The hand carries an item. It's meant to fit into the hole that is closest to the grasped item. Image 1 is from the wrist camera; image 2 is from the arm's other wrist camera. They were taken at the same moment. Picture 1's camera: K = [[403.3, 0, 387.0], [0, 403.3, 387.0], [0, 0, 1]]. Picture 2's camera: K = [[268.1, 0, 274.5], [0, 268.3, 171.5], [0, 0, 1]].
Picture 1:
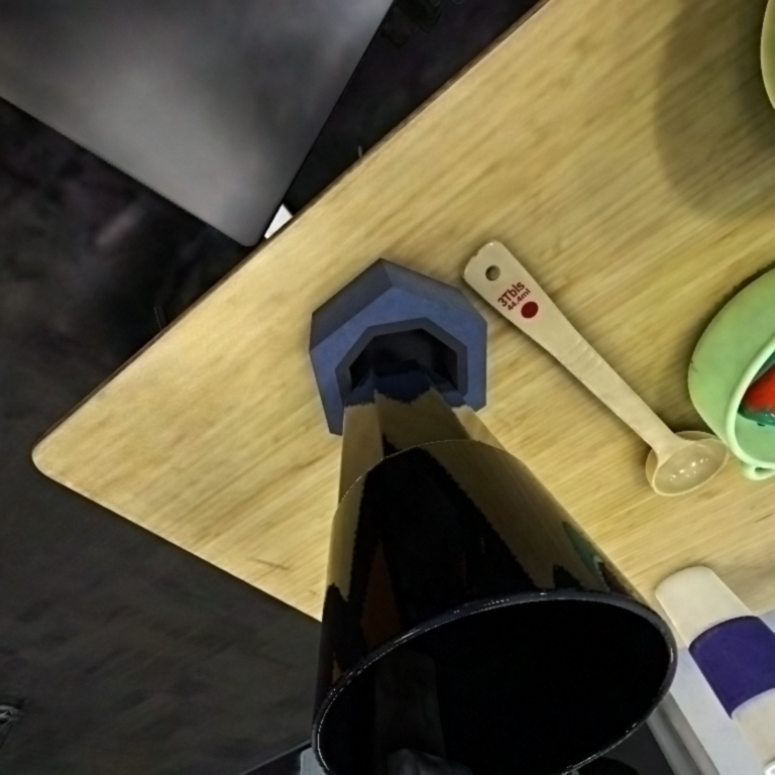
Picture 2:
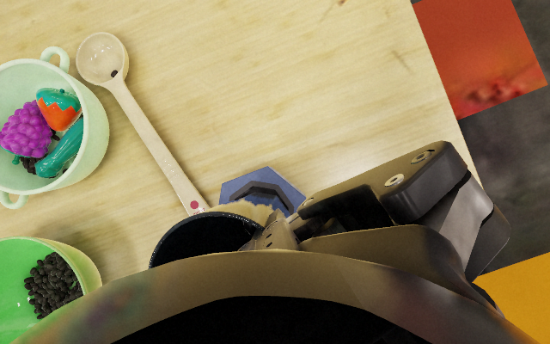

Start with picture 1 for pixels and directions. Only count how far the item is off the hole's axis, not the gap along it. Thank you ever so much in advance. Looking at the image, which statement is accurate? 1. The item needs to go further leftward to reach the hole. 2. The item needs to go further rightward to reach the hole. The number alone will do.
2
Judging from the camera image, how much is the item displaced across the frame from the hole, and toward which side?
6.1 mm toward the left
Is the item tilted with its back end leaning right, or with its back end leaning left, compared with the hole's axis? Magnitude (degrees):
2 degrees right
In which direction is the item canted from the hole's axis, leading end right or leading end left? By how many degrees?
2 degrees left
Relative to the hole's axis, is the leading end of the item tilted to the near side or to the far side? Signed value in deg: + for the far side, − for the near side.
+6
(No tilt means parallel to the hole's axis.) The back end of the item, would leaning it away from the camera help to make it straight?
Yes
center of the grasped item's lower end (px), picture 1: (399, 408)
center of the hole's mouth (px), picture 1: (404, 381)
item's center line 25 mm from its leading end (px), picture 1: (408, 436)
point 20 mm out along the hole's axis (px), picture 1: (410, 402)
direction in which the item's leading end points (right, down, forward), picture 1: [-0.13, -0.44, 0.89]
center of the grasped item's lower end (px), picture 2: (262, 219)
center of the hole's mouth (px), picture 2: (259, 215)
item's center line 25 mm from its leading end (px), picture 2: (257, 226)
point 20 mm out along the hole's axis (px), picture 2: (256, 218)
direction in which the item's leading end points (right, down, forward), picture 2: [0.12, -0.09, 0.99]
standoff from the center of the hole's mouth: 23.0 mm
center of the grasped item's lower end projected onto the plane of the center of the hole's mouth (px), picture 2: (265, 215)
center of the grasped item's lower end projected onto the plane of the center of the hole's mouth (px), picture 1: (393, 384)
